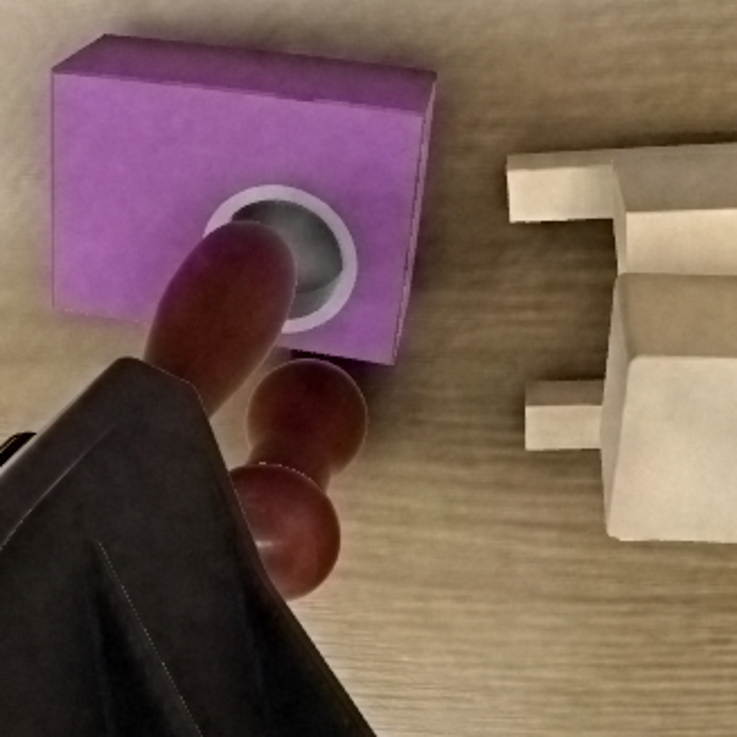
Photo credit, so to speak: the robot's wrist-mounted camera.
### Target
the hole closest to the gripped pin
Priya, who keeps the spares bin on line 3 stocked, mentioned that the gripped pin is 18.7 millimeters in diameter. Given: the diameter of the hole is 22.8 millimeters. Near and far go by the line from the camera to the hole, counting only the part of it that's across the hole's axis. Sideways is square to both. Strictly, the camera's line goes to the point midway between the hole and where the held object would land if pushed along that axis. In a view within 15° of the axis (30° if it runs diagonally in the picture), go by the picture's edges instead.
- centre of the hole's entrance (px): (278, 260)
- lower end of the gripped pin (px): (249, 264)
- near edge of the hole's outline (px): (306, 207)
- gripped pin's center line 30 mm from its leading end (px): (203, 346)
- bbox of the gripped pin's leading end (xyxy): [201, 217, 298, 309]
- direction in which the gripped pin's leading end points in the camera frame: [0.32, -0.41, 0.85]
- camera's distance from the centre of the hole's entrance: 19.9 cm
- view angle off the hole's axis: 26°
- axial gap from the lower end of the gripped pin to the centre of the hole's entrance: 8.6 mm
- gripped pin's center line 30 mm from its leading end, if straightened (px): (203, 345)
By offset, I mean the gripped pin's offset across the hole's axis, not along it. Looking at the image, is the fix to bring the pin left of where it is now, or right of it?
The fix is to bring it right.
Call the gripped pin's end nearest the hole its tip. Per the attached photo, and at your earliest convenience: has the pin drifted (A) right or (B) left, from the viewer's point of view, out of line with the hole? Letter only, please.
B
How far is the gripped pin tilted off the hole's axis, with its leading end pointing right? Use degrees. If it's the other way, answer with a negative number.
0
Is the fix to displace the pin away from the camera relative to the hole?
Yes
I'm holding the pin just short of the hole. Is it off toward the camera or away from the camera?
It's off toward the camera.
